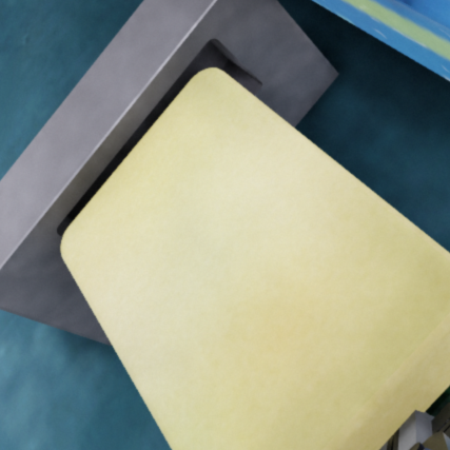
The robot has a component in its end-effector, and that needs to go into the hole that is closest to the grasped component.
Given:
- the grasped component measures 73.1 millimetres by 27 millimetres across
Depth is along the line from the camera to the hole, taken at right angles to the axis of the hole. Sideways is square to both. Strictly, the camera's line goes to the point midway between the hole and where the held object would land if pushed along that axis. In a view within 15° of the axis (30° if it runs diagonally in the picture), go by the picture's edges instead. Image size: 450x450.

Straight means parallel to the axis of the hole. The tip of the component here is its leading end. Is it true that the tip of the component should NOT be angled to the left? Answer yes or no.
no

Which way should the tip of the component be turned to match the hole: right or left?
Left

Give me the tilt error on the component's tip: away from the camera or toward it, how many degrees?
Away from the camera, 5°

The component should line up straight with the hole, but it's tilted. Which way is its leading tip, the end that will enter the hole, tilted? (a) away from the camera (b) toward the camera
a

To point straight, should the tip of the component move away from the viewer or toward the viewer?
toward

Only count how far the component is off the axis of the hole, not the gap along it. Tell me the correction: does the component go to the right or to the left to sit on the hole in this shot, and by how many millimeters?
To the right, 4.6 millimeters
